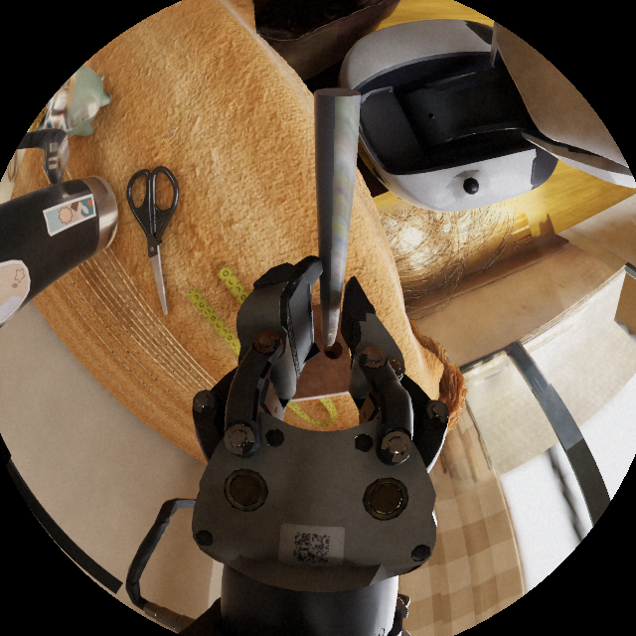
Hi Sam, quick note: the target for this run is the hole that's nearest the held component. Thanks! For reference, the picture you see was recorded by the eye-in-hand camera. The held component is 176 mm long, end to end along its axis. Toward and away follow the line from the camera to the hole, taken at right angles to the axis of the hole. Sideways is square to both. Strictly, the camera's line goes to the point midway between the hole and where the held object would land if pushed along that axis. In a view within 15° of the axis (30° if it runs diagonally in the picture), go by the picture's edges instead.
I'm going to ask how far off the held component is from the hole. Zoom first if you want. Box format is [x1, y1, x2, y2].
[280, 280, 380, 380]
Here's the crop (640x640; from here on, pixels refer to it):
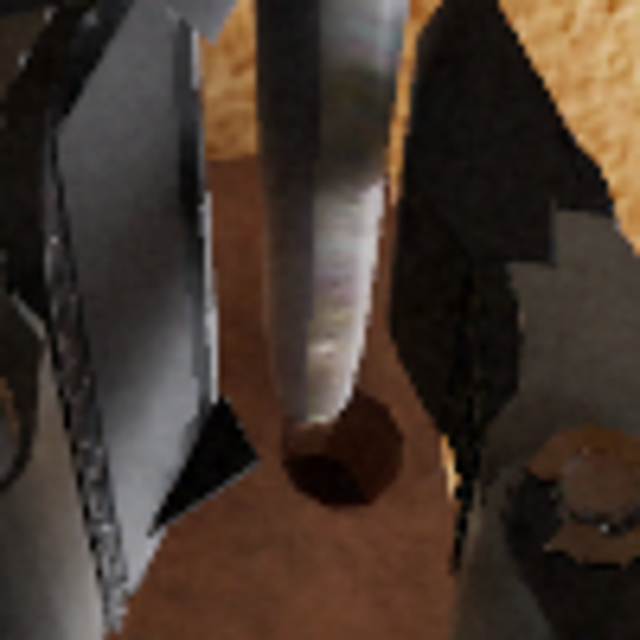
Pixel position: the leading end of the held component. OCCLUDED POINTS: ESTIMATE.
(312, 387)
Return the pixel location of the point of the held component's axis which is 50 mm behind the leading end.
(320, 230)
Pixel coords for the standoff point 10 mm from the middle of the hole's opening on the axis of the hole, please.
(351, 426)
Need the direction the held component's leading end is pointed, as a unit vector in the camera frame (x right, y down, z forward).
[0.03, 0.40, 0.92]
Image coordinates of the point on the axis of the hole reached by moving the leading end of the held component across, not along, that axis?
(342, 444)
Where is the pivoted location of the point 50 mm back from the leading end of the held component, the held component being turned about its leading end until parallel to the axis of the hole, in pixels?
(362, 239)
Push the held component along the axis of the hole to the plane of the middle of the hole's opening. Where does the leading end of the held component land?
(311, 389)
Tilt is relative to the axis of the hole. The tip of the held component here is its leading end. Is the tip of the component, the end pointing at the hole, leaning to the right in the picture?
Yes
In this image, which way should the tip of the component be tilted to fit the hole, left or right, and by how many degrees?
Left, 4.9 degrees
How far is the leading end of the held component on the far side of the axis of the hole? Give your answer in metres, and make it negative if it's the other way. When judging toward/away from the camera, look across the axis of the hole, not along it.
+0.0057
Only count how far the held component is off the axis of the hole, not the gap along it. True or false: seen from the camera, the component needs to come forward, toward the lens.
True
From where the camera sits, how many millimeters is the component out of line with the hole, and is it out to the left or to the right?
6.3 mm, to the left
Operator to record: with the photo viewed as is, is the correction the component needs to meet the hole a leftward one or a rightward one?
Rightward
